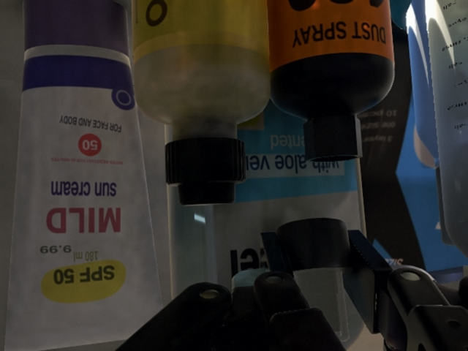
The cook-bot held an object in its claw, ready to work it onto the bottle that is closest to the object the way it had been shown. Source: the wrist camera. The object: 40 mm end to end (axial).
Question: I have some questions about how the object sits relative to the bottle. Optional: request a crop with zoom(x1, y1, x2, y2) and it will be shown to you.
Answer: zoom(150, 81, 420, 351)
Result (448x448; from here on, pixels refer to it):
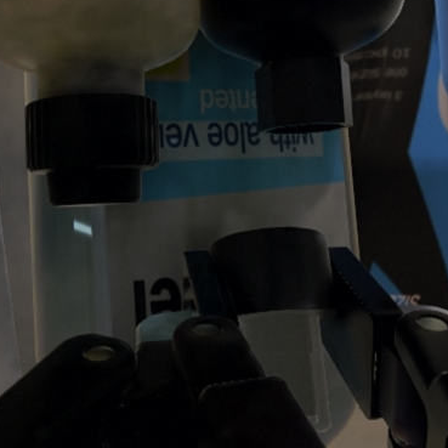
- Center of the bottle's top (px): (305, 129)
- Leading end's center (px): (266, 241)
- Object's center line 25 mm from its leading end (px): (280, 356)
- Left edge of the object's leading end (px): (208, 247)
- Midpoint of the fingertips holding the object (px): (261, 286)
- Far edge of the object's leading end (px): (270, 254)
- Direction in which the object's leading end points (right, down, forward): [-0.06, -0.93, 0.36]
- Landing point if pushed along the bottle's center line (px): (259, 132)
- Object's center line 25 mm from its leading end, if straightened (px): (273, 355)

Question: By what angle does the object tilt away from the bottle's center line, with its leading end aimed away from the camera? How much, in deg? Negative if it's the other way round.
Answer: 16

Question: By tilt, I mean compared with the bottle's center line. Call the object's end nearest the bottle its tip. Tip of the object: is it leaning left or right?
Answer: Left.

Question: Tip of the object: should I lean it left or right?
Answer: Right.
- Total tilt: 16°
